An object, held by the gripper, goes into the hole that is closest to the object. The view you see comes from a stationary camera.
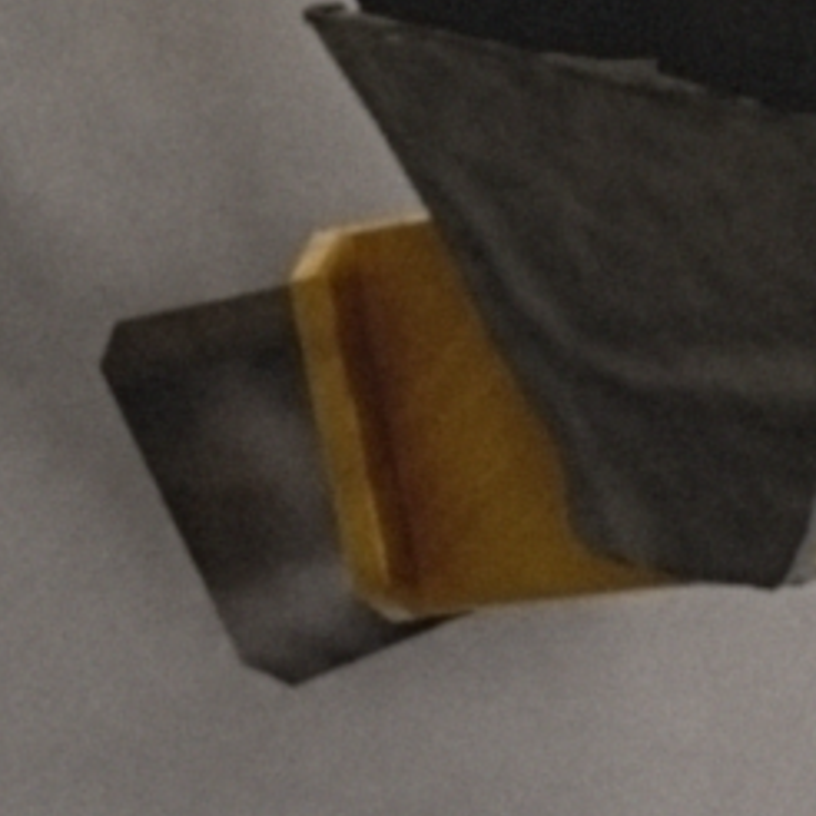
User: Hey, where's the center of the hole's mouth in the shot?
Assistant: (394, 445)

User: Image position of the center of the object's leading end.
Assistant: (513, 384)

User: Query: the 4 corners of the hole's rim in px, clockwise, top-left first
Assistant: (79, 328), (504, 237), (648, 539), (259, 702)

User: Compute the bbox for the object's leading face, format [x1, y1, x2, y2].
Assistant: [275, 179, 701, 633]

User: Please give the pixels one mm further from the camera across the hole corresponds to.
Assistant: 12.4

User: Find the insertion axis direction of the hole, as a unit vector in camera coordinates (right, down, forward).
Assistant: [-0.81, 0.38, 0.44]

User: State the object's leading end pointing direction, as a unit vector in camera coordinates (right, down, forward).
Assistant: [-0.92, 0.11, 0.38]

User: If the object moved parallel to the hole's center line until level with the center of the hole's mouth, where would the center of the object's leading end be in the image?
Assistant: (396, 447)

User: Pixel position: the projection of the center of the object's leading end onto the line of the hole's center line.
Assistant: (511, 382)

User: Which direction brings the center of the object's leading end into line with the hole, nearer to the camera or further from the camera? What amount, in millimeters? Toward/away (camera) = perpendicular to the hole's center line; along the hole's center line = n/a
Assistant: 0.1 mm nearer

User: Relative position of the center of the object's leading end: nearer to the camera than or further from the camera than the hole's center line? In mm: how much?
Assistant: 0.1 mm further

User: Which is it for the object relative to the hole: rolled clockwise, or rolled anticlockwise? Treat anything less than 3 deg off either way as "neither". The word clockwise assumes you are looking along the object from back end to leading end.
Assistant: neither

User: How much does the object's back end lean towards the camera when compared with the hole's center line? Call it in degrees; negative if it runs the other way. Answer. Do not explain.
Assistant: -1

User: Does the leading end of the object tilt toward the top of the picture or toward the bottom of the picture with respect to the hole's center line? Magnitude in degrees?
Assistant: 17 deg up

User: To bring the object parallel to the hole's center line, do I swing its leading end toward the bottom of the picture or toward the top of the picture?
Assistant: down
